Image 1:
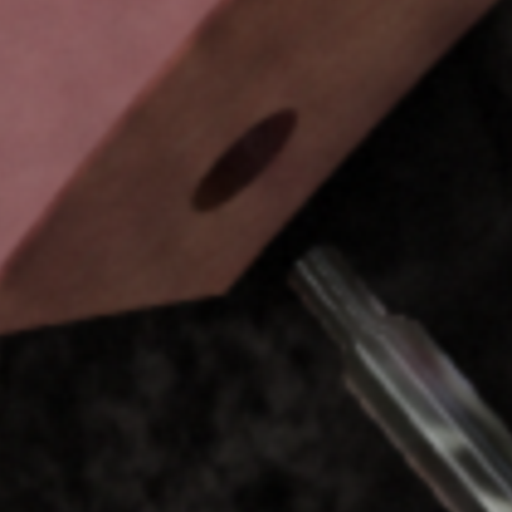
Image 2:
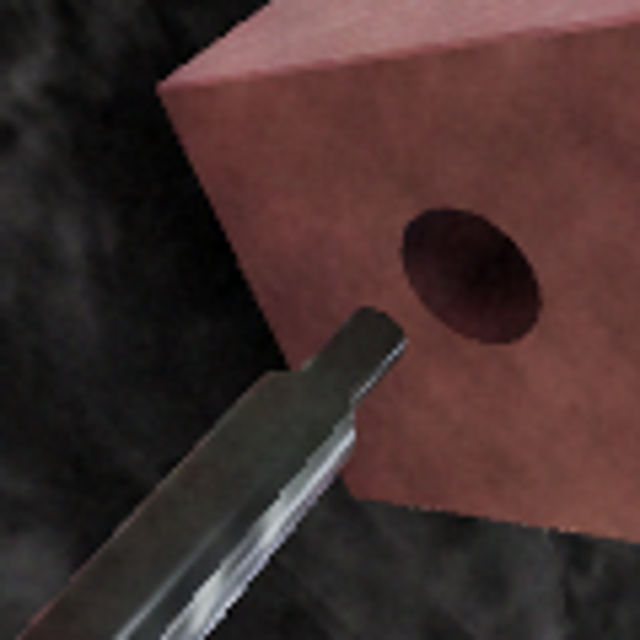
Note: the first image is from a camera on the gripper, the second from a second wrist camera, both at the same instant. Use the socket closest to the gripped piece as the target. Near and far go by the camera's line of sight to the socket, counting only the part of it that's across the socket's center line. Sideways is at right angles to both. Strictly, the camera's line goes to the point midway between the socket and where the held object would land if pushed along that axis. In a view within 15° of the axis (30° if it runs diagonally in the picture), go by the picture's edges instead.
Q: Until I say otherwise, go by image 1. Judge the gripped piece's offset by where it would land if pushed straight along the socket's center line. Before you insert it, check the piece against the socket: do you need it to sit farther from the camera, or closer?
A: Closer

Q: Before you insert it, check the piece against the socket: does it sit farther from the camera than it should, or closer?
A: Farther

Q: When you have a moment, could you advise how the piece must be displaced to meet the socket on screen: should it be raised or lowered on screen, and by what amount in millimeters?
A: Raised, 2 mm

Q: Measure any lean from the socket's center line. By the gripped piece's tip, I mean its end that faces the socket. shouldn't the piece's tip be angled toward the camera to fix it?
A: yes

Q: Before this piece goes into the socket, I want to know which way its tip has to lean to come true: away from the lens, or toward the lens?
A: Toward the lens

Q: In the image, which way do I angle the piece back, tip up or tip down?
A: Tip down

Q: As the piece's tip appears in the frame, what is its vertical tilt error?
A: Tip tilted up

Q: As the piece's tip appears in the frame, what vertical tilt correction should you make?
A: Tip tilted down
